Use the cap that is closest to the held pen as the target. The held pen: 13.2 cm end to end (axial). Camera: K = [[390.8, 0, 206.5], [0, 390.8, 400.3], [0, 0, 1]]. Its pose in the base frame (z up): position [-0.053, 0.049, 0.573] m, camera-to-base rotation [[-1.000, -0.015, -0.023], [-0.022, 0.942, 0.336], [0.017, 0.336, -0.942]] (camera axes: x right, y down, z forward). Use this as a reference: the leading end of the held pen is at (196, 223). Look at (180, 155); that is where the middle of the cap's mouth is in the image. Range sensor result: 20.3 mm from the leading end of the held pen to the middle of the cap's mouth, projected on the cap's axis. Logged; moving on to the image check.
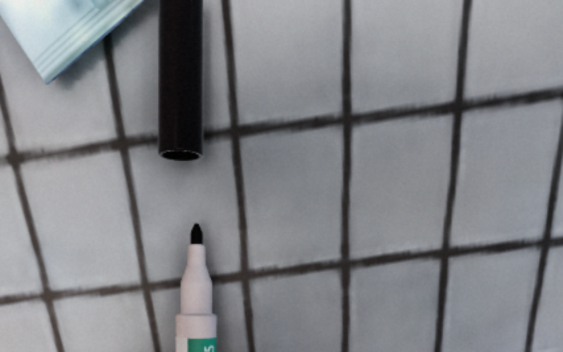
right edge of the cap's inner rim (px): (198, 156)
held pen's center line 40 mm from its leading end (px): (196, 338)
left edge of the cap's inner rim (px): (162, 155)
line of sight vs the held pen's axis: 79.4 degrees
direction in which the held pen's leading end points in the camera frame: [0.01, -0.97, -0.24]
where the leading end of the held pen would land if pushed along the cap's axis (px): (197, 157)

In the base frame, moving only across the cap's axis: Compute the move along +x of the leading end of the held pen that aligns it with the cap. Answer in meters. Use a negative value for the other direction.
+0.005

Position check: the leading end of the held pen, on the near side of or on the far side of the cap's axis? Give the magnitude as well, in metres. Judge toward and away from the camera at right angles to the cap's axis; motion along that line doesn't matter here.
far side, 0.002 m

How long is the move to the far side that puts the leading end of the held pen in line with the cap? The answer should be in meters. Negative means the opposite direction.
-0.002

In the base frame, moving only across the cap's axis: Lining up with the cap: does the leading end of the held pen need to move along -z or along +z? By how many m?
+z, 0.002 m

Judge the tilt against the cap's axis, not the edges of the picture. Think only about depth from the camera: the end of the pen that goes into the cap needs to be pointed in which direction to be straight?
Toward the camera

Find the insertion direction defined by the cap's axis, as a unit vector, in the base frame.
[0.00, -1.00, 0.00]

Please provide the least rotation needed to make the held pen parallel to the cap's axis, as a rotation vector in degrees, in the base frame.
[-6, 0, -1]

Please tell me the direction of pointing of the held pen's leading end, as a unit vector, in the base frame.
[0.01, -0.99, -0.10]
